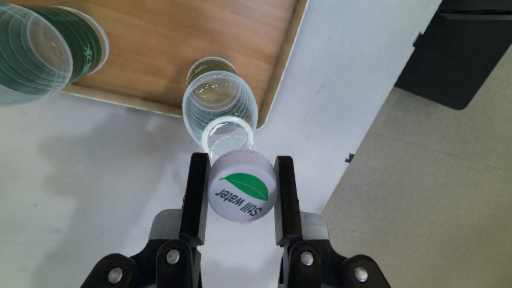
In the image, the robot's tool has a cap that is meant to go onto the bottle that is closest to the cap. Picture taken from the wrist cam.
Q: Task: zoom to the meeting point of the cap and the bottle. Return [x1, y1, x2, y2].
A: [200, 130, 300, 230]
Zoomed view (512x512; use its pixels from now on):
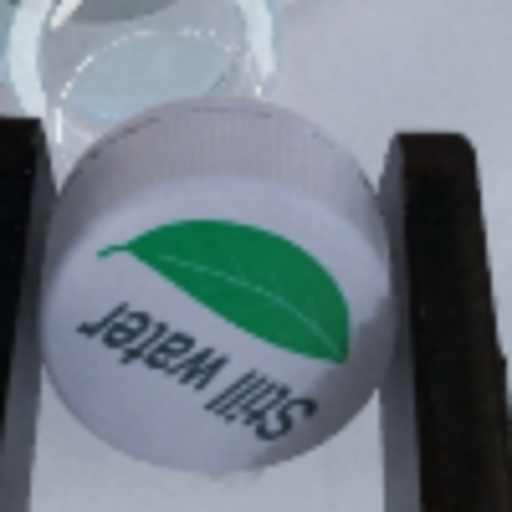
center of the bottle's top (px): (161, 122)
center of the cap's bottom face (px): (217, 244)
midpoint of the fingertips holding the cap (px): (220, 166)
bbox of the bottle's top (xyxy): [47, 20, 270, 215]
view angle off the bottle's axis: 31°
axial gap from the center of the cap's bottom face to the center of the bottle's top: 22.9 mm
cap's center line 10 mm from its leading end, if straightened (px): (235, 308)
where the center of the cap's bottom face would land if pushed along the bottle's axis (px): (184, 128)
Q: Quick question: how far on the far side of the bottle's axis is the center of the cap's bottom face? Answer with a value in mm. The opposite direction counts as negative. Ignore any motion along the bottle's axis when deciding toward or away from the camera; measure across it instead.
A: 1.6
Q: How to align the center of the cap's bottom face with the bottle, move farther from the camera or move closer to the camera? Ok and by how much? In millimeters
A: 1.6 mm closer
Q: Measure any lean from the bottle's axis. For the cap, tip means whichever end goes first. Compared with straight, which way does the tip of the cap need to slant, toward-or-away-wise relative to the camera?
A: Toward the camera
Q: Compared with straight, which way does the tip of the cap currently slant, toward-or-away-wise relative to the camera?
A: Away from the camera
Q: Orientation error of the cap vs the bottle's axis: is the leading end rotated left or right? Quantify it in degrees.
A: 8° right
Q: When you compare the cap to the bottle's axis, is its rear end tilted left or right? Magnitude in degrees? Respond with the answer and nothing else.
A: 8° left
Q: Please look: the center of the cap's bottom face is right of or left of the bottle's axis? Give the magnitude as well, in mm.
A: 2.4 mm right
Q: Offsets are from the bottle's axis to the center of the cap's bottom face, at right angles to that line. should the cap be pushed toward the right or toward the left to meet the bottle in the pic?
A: toward the left
